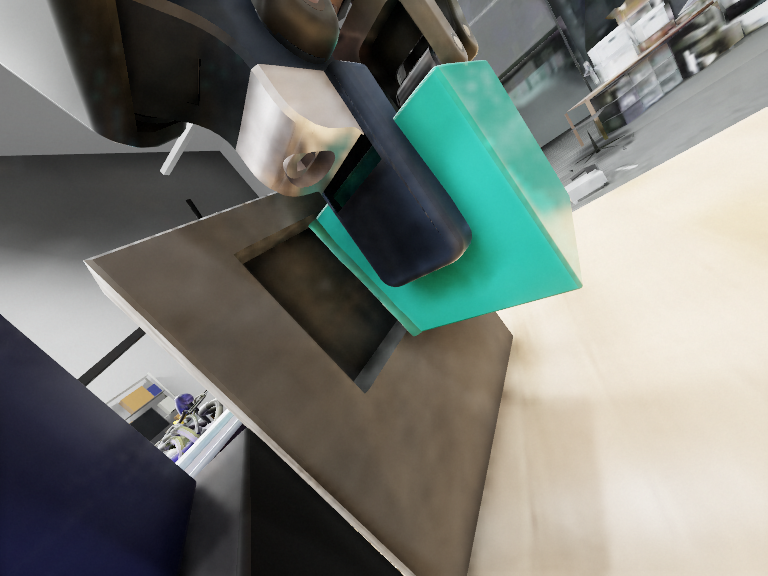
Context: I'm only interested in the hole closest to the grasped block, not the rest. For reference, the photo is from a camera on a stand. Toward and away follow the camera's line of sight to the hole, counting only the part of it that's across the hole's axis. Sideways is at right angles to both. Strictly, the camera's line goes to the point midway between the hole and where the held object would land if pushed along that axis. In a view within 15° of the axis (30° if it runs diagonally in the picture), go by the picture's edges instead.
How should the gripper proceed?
Twist the grasped block 6° clockwise, as seen from its back end. Move the grasped block 1.7 mm toward the bottom of the picture and 19.8 mm toward the viewer. Then slide it straight in.
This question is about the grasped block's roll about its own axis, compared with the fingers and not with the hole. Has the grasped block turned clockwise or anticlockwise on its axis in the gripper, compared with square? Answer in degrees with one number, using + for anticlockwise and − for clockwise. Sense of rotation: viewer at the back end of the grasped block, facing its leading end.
9
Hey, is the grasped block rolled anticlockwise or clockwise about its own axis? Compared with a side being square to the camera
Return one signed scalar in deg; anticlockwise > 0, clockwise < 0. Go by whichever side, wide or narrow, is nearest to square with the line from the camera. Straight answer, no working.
11
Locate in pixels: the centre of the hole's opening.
(358, 278)
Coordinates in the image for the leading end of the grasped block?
(393, 247)
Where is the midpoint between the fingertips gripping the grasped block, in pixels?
(468, 235)
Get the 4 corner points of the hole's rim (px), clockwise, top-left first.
(233, 253), (355, 192), (431, 292), (364, 396)
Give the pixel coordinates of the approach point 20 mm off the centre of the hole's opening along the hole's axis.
(403, 248)
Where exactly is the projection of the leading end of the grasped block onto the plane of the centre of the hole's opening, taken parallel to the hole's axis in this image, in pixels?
(390, 249)
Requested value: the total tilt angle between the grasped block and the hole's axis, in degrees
1°
